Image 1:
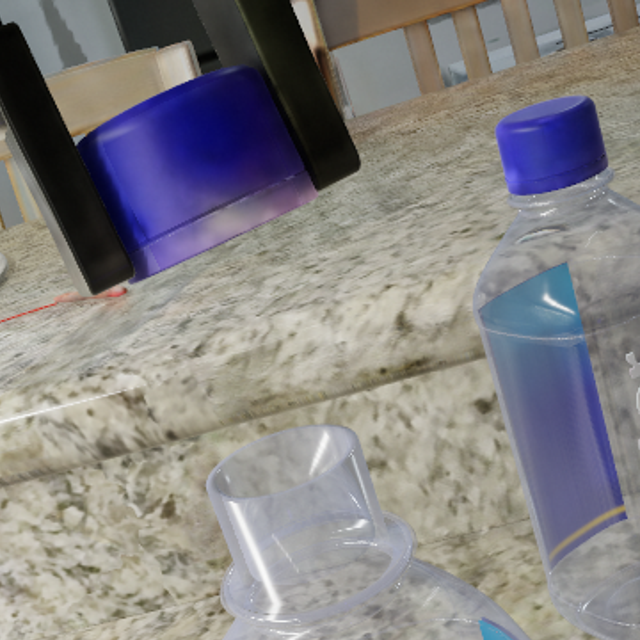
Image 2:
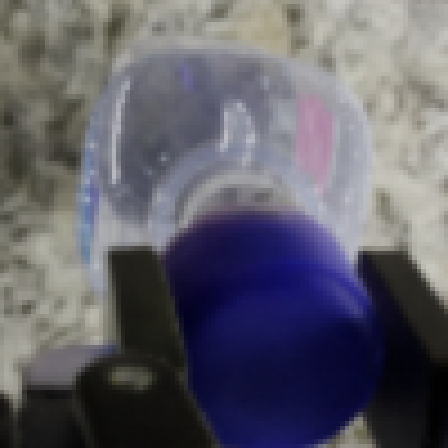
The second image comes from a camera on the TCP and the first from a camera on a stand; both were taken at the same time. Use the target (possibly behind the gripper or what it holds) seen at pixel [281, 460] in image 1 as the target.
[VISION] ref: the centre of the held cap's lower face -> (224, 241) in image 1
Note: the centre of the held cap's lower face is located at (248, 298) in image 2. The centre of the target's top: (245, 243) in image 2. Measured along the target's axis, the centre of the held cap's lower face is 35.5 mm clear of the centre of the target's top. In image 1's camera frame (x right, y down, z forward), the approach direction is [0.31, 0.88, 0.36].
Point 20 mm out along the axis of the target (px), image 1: (240, 345)
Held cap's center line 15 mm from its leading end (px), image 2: (265, 347)
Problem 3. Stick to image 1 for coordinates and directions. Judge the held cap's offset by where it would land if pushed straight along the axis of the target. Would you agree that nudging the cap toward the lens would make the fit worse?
No
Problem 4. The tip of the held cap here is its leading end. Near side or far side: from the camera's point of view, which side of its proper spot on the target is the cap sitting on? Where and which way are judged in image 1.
Far side
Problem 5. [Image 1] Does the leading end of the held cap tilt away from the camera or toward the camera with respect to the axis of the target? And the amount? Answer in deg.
Toward, 11°
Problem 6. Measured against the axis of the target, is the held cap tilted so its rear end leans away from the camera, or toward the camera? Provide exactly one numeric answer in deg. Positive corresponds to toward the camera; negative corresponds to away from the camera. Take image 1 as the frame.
-11
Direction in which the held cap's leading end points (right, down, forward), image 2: [-0.01, -0.41, 0.91]
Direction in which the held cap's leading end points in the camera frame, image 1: [0.42, 0.89, 0.18]
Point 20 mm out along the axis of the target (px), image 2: (258, 268)
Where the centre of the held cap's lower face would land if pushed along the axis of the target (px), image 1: (297, 450)
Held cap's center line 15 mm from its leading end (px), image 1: (180, 146)
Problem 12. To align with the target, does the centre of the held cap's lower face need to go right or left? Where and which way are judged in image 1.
Left
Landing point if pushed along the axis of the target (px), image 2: (227, 249)
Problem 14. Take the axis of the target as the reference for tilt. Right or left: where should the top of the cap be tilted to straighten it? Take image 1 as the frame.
right
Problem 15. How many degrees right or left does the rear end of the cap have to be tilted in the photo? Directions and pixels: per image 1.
6° right.
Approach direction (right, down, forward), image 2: [0.05, -0.21, 0.98]
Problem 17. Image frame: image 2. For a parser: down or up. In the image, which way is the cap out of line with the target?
down
